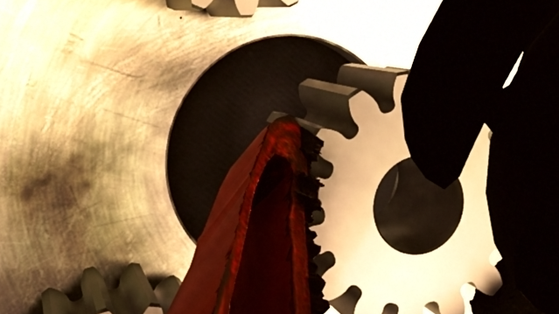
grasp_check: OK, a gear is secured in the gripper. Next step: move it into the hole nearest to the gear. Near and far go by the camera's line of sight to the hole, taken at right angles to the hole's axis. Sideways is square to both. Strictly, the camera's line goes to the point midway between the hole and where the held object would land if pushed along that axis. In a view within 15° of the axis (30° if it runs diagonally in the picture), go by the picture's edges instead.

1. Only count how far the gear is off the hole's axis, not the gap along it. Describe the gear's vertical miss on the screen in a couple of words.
Too far up
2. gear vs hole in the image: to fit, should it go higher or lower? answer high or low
low
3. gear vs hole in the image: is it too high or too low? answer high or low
high
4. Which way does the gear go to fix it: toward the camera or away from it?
Toward the camera, 5.9 mm.
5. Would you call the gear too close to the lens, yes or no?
No
